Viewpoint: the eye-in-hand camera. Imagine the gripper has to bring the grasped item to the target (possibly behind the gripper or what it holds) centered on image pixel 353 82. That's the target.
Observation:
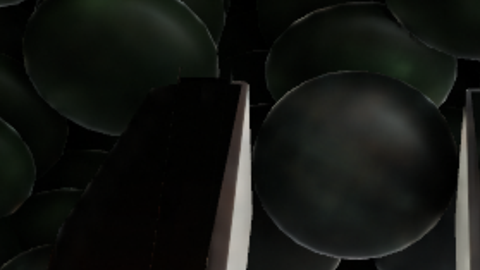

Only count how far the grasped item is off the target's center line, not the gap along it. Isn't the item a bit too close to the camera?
No

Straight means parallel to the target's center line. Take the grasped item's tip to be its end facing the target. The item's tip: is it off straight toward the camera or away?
Away, by 16°.
